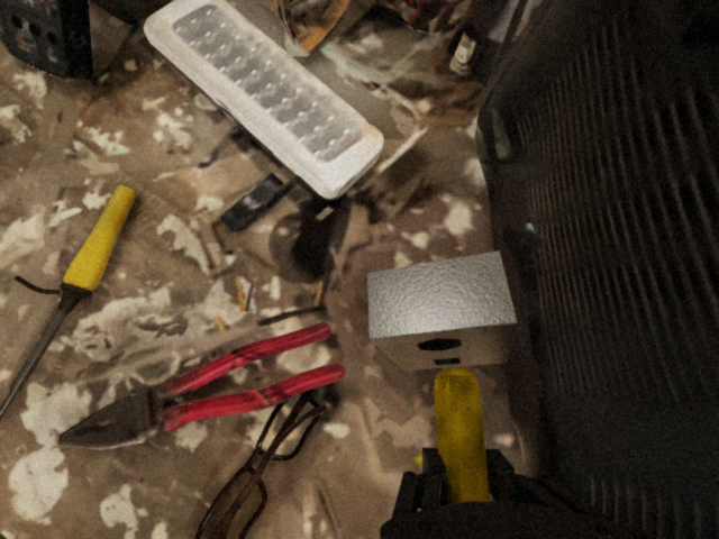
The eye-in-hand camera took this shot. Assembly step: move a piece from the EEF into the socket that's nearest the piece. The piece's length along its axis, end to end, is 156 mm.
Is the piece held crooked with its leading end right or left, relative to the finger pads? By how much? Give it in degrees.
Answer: 0°

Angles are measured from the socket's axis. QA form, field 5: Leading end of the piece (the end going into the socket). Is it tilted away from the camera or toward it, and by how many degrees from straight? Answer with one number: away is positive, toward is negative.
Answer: -10°

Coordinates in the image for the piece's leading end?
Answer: (455, 368)

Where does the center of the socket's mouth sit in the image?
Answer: (439, 345)

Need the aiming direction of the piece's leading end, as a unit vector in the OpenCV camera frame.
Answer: [0.02, -0.95, 0.30]

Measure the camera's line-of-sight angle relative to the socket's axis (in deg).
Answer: 75°

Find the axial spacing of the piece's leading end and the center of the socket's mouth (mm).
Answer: 14 mm

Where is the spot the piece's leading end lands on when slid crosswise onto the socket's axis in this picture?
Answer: (442, 368)

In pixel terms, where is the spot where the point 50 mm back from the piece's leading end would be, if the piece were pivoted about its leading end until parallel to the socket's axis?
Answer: (471, 471)

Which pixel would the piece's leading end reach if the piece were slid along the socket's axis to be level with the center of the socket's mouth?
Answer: (452, 343)
